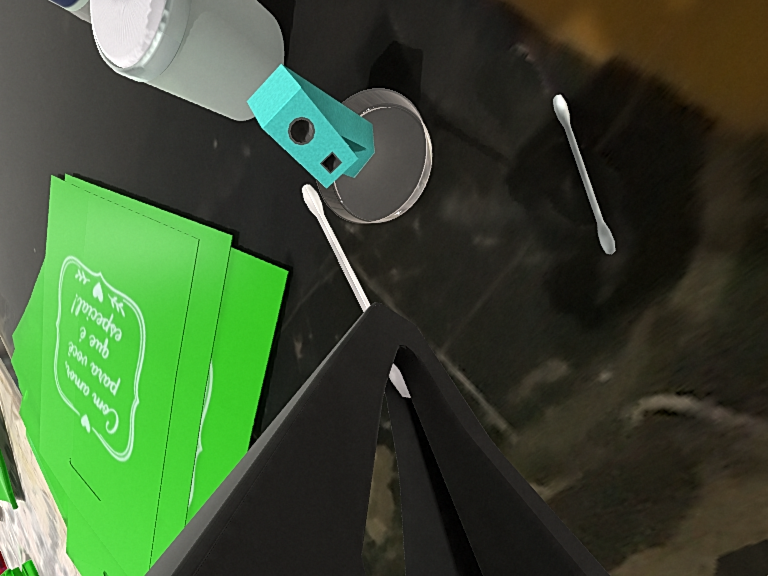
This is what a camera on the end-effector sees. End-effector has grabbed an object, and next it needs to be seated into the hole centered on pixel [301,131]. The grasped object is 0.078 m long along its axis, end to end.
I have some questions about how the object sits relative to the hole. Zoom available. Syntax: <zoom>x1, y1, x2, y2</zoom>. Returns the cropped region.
<zoom>190, 100, 360, 270</zoom>
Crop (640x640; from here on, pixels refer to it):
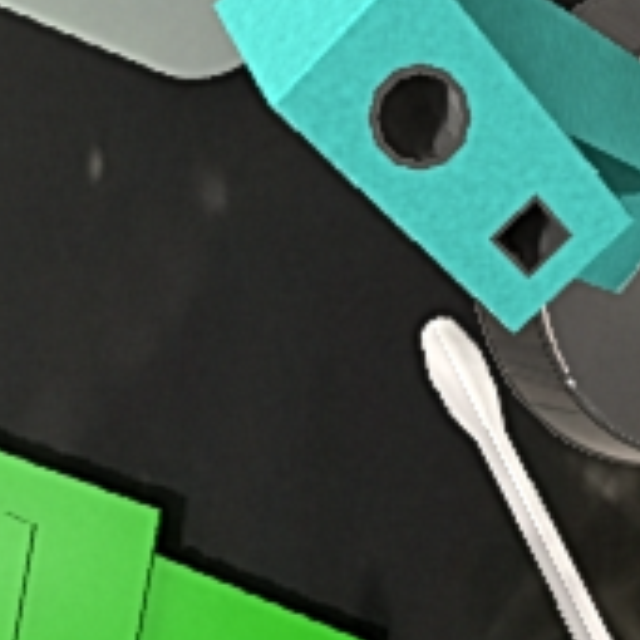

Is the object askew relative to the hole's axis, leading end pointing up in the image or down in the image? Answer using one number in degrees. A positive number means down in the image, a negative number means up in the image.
-3

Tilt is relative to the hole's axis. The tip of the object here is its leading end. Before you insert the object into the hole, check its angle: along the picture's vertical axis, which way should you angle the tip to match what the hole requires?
Down
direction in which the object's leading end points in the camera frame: [-0.42, -0.76, 0.50]
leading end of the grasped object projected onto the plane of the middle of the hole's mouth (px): [353, 188]

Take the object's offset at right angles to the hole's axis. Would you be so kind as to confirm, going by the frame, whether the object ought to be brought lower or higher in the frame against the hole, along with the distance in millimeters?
Higher, 5 mm
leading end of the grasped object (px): [436, 326]

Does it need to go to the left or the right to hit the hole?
right

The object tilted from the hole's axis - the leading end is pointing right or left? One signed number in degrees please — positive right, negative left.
+2

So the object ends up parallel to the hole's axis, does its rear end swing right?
yes
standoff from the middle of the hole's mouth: 26 mm
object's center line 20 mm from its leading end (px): [508, 469]
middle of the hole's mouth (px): [420, 118]
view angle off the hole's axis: 29°
